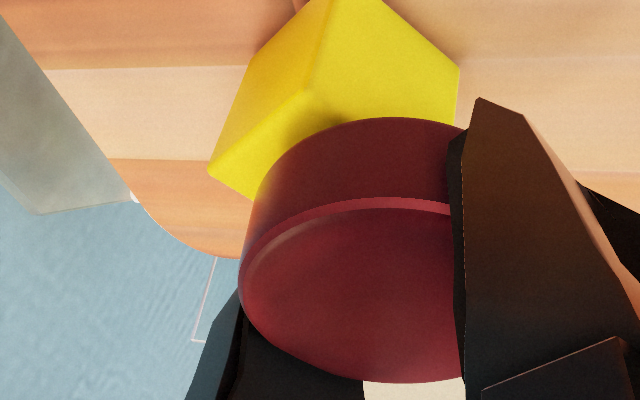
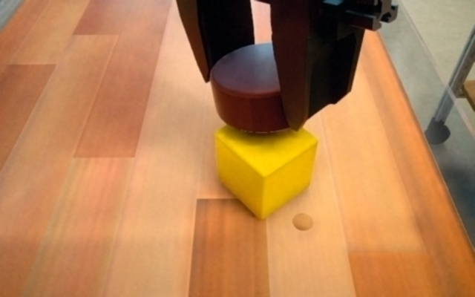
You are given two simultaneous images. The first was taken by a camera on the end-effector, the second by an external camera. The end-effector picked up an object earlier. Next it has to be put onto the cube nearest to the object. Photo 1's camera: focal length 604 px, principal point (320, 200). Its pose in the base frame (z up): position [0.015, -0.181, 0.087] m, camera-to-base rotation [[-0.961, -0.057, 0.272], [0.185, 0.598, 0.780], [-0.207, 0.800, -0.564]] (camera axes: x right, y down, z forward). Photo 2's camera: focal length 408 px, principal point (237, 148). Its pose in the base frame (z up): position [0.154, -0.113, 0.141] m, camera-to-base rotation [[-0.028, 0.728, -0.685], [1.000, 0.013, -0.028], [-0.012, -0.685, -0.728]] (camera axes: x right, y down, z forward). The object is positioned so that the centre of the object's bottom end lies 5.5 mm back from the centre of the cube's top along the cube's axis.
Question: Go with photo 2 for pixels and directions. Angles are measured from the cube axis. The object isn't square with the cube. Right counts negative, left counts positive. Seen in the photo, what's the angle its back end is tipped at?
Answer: 8.2°
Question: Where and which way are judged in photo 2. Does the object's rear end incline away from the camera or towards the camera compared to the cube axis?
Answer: away
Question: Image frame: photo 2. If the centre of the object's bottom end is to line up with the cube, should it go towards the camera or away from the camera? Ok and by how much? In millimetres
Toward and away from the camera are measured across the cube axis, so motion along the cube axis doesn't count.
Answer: towards, 13 mm
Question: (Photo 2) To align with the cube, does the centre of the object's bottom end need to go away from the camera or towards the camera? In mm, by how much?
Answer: towards, 13 mm
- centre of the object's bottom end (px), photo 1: (391, 221)
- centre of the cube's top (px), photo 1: (319, 183)
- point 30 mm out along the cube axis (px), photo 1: (273, 358)
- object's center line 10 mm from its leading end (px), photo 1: (390, 273)
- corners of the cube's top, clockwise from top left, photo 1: (201, 172), (303, 90), (448, 195), (330, 250)
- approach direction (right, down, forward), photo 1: [0.21, -0.80, 0.56]
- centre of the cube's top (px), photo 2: (265, 134)
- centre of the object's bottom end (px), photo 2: (268, 102)
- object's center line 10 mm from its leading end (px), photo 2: (266, 80)
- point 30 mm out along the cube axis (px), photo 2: (269, 70)
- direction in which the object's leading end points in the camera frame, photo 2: [0.14, 0.77, 0.62]
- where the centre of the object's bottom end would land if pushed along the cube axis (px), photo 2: (268, 113)
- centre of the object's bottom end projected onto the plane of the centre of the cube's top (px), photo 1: (396, 192)
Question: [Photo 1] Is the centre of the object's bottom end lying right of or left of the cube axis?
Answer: right
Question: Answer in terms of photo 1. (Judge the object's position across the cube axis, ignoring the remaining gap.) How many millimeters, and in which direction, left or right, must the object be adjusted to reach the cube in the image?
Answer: 12 mm, left
